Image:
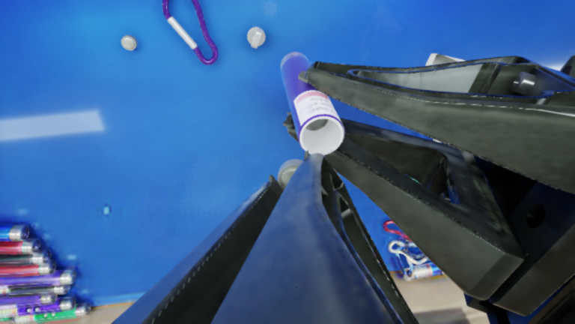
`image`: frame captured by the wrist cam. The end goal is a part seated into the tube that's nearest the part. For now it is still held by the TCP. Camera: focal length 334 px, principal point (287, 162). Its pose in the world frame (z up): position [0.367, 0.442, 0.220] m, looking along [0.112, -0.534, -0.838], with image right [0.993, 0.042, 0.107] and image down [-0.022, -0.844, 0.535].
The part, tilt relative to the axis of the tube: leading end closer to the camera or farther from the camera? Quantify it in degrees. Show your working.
Leading end at (296, 174)
10 mm back along its center line: (292, 196)
If it were straight, that would be at (301, 199)
The difference has a component of 5.2 px closer to the camera
At about 3.5 px/mm, that's 5.2 / 3.5 = 1.5 mm
Its rear end leans asin(1.5 / 10) = 9° that way, so its leading end points farther from the camera
=> 9 degrees farther
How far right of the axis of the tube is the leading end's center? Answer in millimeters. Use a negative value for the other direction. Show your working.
Leading end at (296, 174), tube at (321, 136)
Gap along the axis ≈ 10.9 mm
Pushed straight in, it lands at (291, 151)
Its miss has a component of 33.6 px left
Scale that way ≈ 3.65 px/mm
Offset = 33.6 / 3.65 = 9.2 mm
=> -9.2
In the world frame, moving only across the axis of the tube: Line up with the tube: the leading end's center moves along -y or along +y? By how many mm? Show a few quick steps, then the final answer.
Move right ≈ 9.2 mm, along [0.94, 0.33, 0.00]
Move farther from the camera ≈ -1.8 mm, along [0.33, -0.94, 0.00]
y: 9.2 × 0.33 + -1.8 × -0.94 = 4.7 mm
=> 4.7 mm +y
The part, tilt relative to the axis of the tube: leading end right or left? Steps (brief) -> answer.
Leading end at (296, 174)
10 mm back along its center line: (292, 196)
If it were straight, that would be at (301, 199)
The difference has a component of 8.1 px left
At about 4.46 px/mm, that's 8.1 / 4.46 = 1.8 mm
Its rear end leans asin(1.8 / 10) = 10° that way, so its leading end points right
=> Right
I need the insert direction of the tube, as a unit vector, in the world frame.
[0.00, 0.00, -1.00]
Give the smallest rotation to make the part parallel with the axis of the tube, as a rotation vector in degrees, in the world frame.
[5, 13, 0]
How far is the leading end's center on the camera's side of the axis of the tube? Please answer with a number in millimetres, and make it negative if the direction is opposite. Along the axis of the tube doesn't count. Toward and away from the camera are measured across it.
-1.8
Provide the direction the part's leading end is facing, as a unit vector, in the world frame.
[0.22, -0.08, -0.97]
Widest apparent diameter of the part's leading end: 35 px
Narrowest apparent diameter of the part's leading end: 30 px
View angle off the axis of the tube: 31 degrees
